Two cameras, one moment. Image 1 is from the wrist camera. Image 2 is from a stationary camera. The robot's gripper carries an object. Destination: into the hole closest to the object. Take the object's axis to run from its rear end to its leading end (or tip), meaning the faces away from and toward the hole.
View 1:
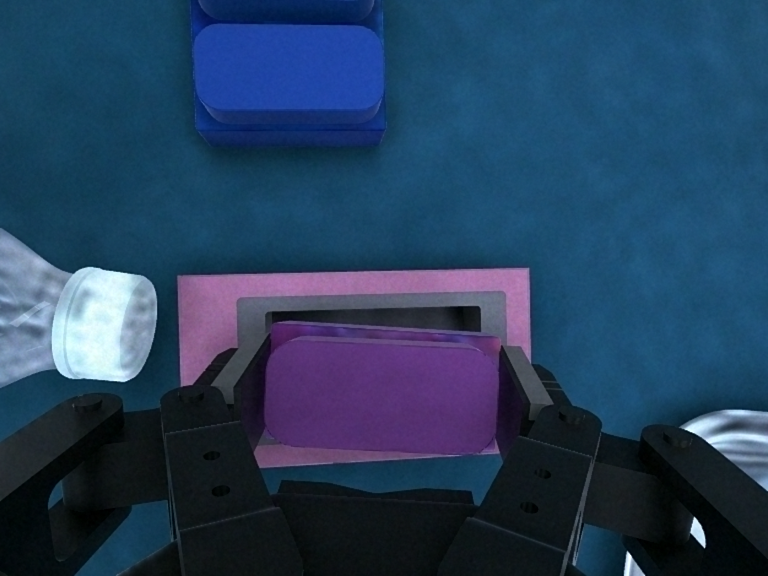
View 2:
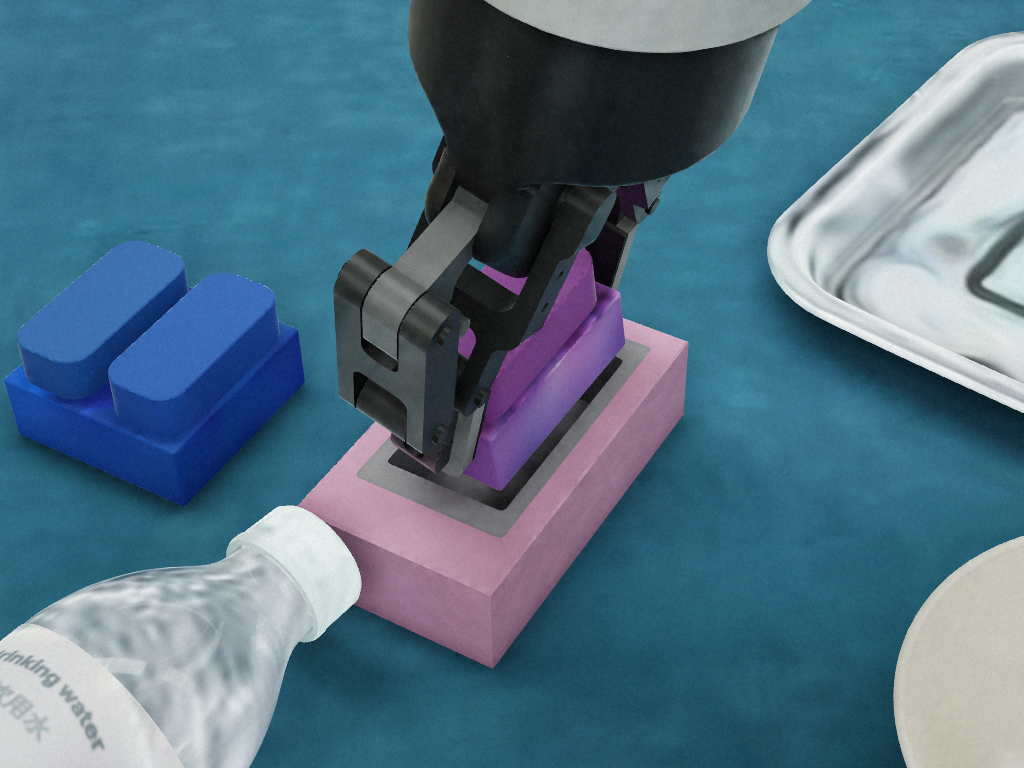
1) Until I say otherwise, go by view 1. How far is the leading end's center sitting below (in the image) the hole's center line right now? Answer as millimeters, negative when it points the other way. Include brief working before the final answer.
Leading end at (384, 376), hole at (376, 366)
Gap along the axis ≈ 4.8 mm
Pushed straight in, it lands at (382, 374)
Its miss has a component of 7.5 px toward the bottom of the picture
Scale that way ≈ 3.19 px/mm
Offset = 7.5 / 3.19 = 2.4 mm
Final answer: 2.4
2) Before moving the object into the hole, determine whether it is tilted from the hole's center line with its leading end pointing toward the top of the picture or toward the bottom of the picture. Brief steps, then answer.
Leading end at (384, 376)
30 mm back along its center line: (384, 393)
If it were straight, that would be at (397, 398)
The difference has a component of 5.1 px toward the top of the picture
At about 3.99 px/mm, that's 5.1 / 3.99 = 1.3 mm
Its rear end leans asin(1.3 / 30) = 2° that way, so its leading end points toward the bottom of the picture
Final answer: down
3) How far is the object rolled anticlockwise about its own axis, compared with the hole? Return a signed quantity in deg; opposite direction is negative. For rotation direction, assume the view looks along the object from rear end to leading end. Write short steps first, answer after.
Across its leading end, its midline runs from (283, 370) to (485, 383)
Matched to the hole, that would run from (283, 379) to (485, 374)
So it's rolled about 5° clockwise
Final answer: -5
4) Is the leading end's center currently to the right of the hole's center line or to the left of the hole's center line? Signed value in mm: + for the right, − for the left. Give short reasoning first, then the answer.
Leading end at (384, 376), hole at (376, 366)
Gap along the axis ≈ 4.8 mm
Pushed straight in, it lands at (382, 374)
Its miss has a component of 6.3 px to the right
Scale that way ≈ 3.18 px/mm
Offset = 6.3 / 3.18 = 2.0 mm
Final answer: 2.0
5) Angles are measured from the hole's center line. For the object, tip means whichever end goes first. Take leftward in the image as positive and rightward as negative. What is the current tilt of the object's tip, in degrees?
-7°
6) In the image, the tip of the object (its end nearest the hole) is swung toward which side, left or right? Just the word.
right
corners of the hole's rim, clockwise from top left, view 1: (264, 311), (480, 305), (482, 418), (268, 430)
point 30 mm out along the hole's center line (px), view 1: (387, 385)
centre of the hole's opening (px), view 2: (509, 410)
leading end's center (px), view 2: (520, 396)
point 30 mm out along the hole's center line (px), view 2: (507, 327)
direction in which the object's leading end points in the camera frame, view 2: [0.11, 0.68, 0.73]
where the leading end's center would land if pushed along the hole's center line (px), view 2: (520, 408)
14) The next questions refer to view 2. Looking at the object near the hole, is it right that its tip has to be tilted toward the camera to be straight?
Yes
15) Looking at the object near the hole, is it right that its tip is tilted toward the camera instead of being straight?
No
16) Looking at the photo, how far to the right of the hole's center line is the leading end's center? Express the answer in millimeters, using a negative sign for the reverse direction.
3.0
